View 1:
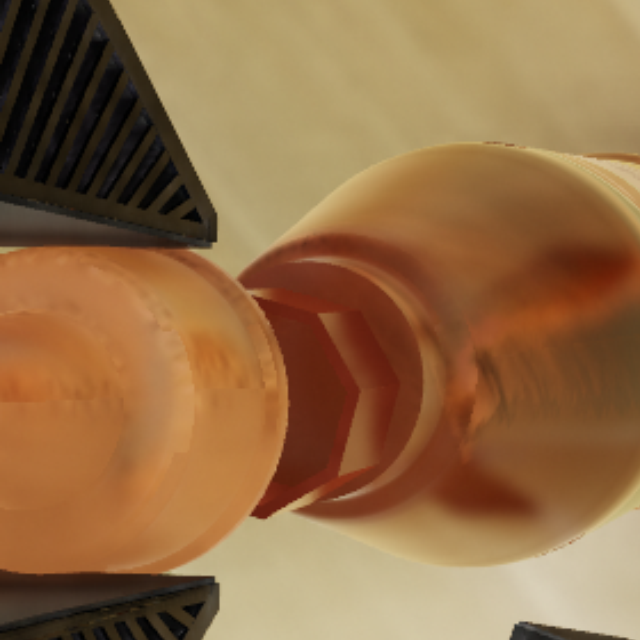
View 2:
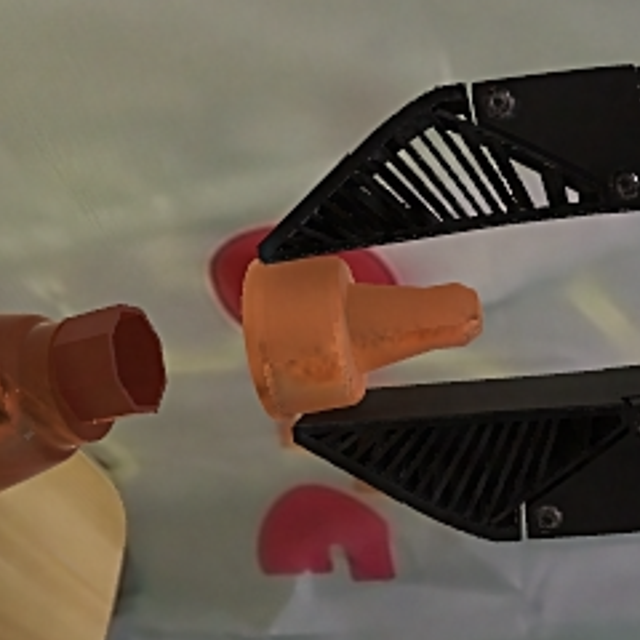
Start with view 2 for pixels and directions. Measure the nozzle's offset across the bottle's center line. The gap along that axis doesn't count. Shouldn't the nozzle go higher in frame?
Yes
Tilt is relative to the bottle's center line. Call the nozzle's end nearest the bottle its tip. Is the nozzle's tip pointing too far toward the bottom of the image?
No
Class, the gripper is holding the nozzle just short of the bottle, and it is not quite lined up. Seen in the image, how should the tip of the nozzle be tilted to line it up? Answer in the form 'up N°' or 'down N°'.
down 4°
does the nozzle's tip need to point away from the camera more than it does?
yes
